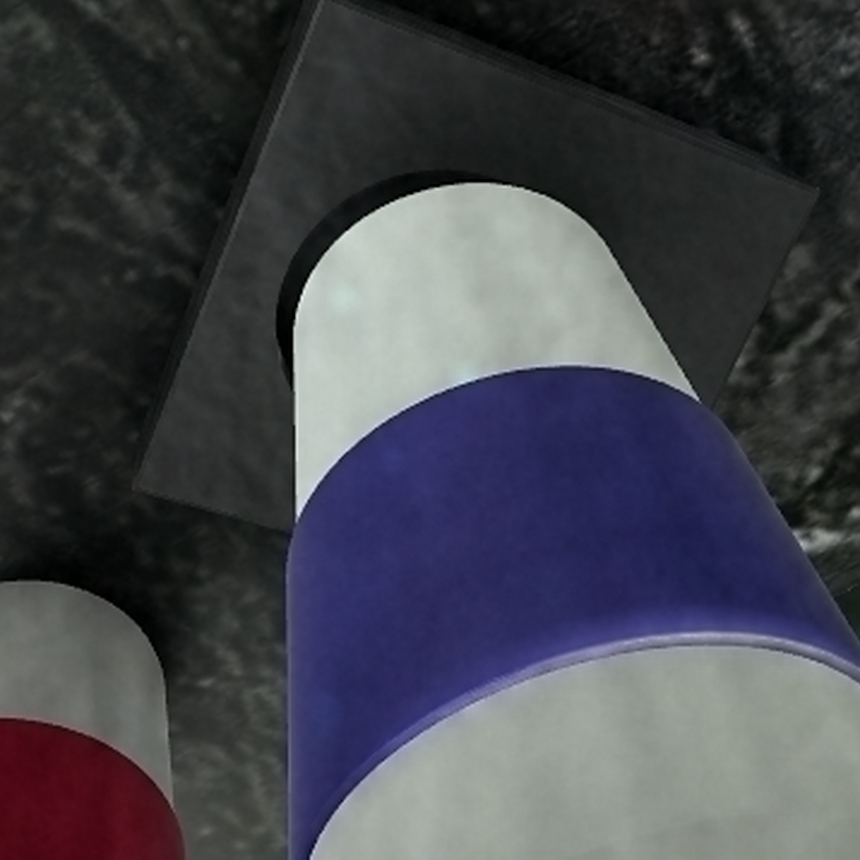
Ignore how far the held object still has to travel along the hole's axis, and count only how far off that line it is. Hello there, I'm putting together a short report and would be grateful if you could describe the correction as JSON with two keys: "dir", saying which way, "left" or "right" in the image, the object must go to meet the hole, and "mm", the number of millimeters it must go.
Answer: {"dir": "left", "mm": 4.8}
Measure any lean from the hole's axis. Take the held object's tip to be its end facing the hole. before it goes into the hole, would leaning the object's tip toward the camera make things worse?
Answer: yes
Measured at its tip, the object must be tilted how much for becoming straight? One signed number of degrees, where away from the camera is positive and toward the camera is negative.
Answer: +16°
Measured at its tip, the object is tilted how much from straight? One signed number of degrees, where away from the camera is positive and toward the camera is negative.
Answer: -16°
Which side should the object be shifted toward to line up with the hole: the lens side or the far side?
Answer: the far side
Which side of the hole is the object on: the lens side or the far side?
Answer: the lens side
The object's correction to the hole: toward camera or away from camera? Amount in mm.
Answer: Away from camera, 10.0 mm.
